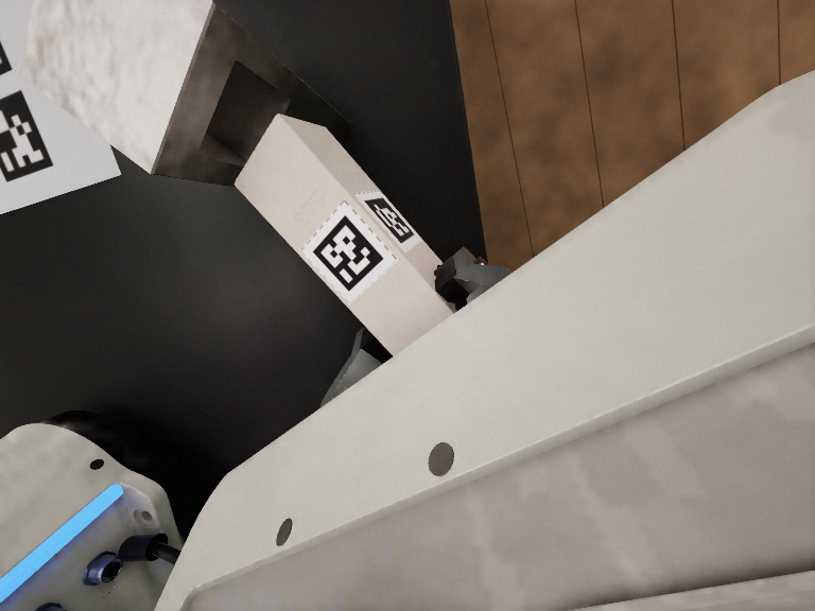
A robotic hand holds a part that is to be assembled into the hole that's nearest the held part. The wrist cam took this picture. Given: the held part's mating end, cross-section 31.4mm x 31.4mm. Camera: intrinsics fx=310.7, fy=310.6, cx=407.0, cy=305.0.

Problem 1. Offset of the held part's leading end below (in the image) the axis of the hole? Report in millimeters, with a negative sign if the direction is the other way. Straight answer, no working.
1.1
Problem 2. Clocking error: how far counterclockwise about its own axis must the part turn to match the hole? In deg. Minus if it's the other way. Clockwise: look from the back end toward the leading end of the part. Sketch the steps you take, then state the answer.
Across its leading end, its midline runs from x=261, y=183 to x=303, y=119
Matched to the hole, that would run from x=257, y=182 to x=307, y=121
So it's rolled about 9° counterclockwise
Final answer: -9
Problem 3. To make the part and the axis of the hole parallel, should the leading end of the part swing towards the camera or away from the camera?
Away
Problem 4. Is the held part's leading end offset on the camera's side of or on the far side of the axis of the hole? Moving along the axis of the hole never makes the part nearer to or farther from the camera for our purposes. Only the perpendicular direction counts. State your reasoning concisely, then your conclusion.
Leading end at x=281, y=153, hole at x=248, y=124
Gap along the axis ≈ 14.0 mm
Pushed straight in, it lands at x=252, y=131
Its miss has a component of 6.9 px away from the camera
Scale that way ≈ 1.91 px/mm
Offset = 6.9 / 1.91 = 3.6 mm
Final answer: Far side
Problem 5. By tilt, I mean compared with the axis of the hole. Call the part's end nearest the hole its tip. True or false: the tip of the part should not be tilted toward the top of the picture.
True
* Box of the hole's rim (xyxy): [196, 59, 291, 170]
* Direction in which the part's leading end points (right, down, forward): [-0.66, -0.74, -0.11]
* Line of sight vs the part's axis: 64 deg
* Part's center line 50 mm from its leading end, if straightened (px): x=384, y=231
